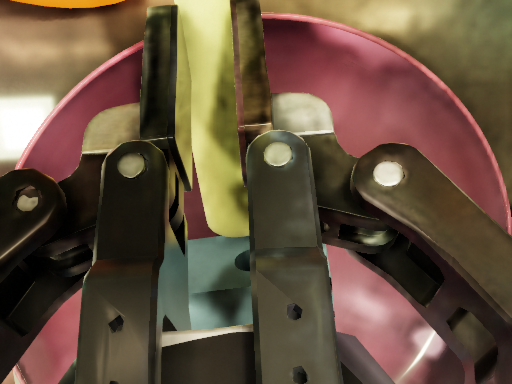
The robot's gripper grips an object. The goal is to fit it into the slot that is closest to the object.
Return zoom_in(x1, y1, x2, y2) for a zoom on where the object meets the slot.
zoom_in(130, 60, 390, 320)
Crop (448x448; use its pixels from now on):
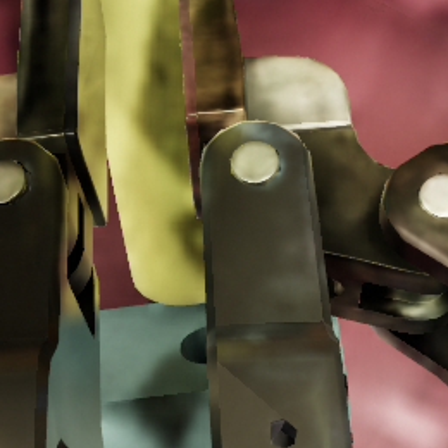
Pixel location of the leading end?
[190, 300]
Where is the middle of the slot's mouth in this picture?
[236, 340]
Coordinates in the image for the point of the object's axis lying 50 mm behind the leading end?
[155, 83]
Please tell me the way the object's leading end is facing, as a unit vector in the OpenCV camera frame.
[0.09, 0.73, 0.68]
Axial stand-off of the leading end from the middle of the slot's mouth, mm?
3.0 mm
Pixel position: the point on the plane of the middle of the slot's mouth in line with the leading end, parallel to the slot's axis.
[193, 309]
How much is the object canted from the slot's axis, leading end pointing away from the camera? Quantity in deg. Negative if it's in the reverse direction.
-3
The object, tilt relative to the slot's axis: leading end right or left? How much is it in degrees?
Left, 4°
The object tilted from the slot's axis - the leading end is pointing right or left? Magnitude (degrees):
Left, 4°
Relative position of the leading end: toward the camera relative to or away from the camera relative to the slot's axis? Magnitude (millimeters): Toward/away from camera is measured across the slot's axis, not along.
Away, 9.8 mm
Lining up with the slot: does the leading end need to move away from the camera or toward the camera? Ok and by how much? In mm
Toward, 9.8 mm
